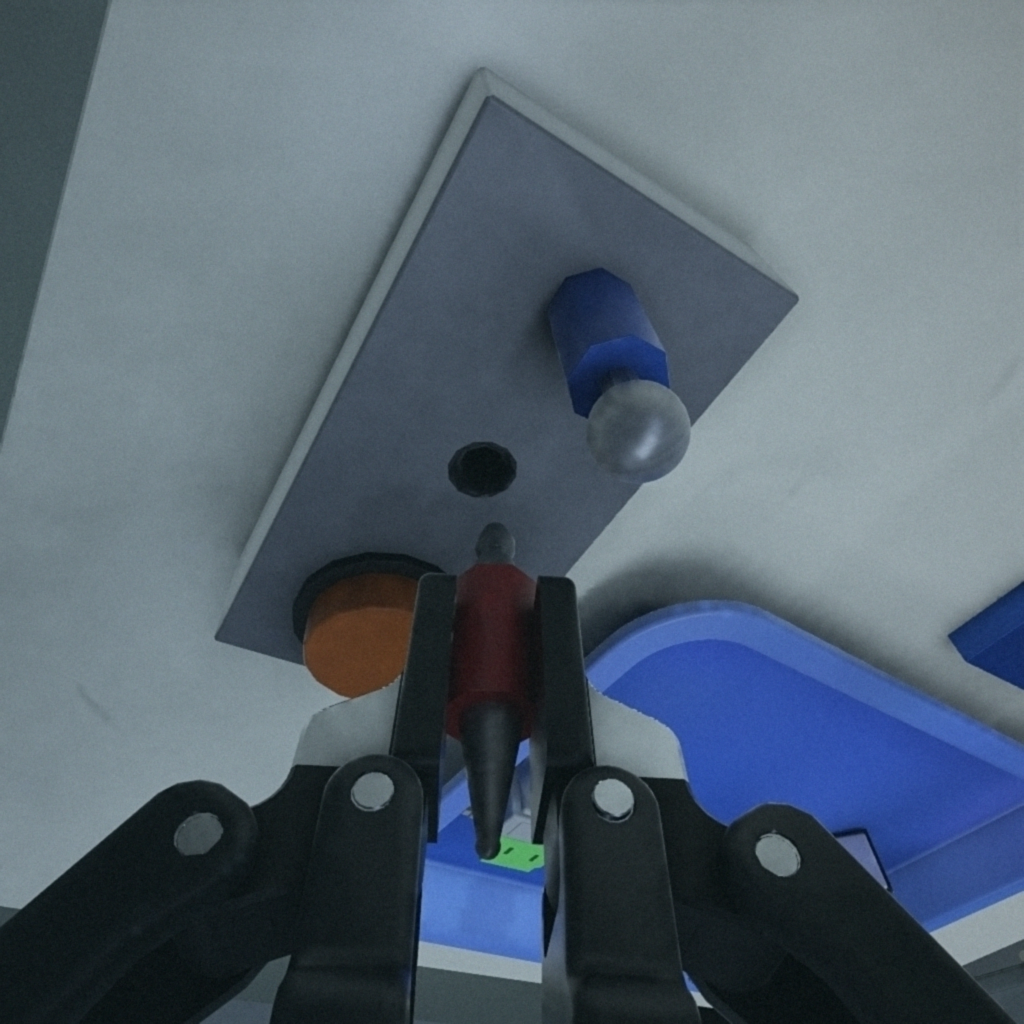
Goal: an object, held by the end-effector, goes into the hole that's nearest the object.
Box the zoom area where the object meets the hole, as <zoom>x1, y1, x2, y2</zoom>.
<zoom>380, 420, 630, 670</zoom>
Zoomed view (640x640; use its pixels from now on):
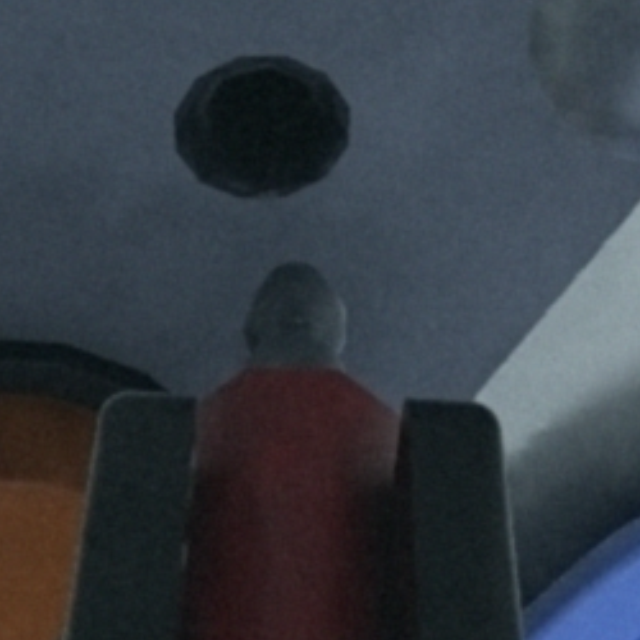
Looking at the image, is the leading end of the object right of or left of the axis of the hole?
Right
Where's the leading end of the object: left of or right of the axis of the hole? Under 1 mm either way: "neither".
Right
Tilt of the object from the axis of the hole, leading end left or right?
Right
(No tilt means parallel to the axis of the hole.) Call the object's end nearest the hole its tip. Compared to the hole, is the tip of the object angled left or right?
Right.
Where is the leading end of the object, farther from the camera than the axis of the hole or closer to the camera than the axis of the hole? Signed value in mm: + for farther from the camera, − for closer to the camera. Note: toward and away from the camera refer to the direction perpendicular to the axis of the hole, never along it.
4.8
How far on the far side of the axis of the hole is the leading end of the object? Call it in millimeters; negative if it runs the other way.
4.8
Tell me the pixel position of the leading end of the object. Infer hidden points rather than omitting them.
[296, 283]
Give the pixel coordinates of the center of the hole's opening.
[262, 129]
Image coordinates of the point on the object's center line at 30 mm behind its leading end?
[289, 570]
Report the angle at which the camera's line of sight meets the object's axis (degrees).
41 deg
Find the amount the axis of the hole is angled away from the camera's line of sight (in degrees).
36 deg
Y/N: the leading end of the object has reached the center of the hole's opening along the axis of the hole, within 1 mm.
No
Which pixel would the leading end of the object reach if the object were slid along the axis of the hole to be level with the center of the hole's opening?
[285, 172]
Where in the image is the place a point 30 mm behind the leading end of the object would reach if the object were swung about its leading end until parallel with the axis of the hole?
[322, 566]
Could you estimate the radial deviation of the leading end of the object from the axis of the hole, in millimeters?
5.1 mm
